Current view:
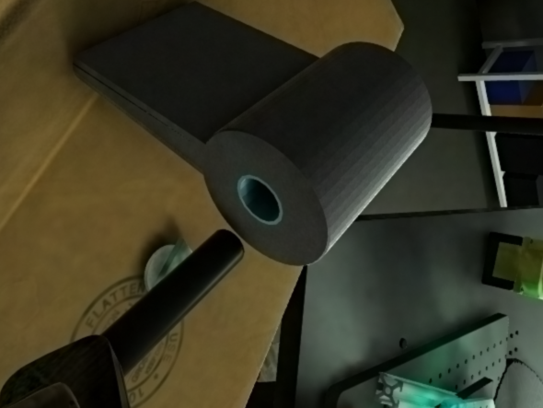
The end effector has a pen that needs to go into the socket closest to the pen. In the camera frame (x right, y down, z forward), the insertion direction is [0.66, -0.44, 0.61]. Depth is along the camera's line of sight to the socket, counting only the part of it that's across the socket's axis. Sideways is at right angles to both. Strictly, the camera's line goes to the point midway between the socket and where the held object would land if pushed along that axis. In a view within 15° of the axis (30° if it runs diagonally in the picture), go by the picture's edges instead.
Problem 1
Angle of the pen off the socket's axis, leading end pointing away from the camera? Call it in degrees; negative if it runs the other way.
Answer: 3
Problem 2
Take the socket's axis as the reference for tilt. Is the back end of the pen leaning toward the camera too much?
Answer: Yes
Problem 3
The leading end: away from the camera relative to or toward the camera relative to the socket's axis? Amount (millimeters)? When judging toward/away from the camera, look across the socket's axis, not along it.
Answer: Away, 22.5 mm
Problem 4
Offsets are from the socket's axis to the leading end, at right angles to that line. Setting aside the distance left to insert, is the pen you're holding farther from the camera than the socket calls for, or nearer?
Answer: Farther
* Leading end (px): (232, 241)
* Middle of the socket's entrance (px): (259, 200)
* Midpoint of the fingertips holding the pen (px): (69, 389)
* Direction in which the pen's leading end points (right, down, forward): [0.64, -0.42, 0.64]
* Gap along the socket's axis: 1.1 mm
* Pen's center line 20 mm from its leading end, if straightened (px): (181, 289)
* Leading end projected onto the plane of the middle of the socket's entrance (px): (235, 239)
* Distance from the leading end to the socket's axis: 22.7 mm
